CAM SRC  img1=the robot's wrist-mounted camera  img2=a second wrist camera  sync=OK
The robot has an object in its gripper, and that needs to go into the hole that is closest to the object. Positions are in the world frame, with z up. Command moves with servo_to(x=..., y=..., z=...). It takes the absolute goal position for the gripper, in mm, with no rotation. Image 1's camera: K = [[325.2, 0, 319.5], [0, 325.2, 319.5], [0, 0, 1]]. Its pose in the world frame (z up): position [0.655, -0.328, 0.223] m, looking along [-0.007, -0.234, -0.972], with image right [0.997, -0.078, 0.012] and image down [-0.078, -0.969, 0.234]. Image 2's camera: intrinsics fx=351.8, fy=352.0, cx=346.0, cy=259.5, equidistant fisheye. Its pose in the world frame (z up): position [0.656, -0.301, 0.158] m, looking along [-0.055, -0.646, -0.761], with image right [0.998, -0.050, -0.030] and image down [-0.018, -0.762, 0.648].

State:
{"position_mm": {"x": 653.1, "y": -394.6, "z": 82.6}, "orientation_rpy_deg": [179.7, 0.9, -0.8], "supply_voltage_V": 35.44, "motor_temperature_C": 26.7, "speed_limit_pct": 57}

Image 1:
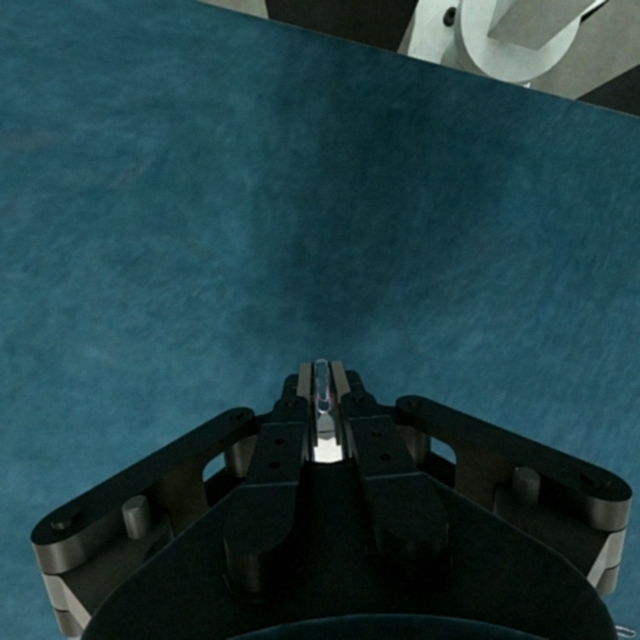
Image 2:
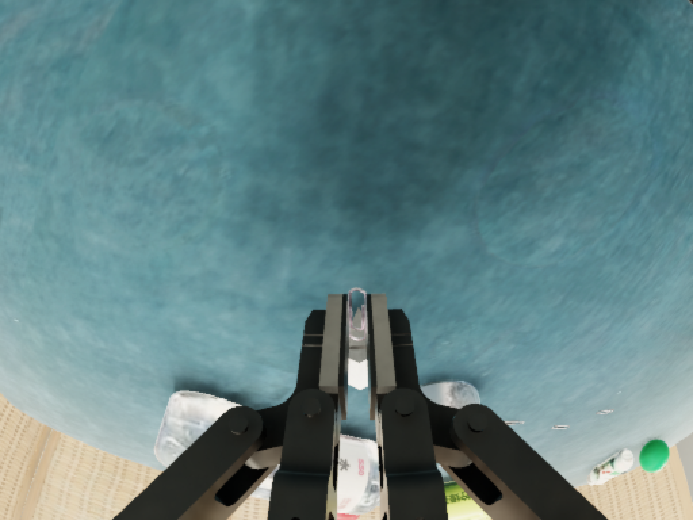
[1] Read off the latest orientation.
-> [179.7, 0.9, -0.8]
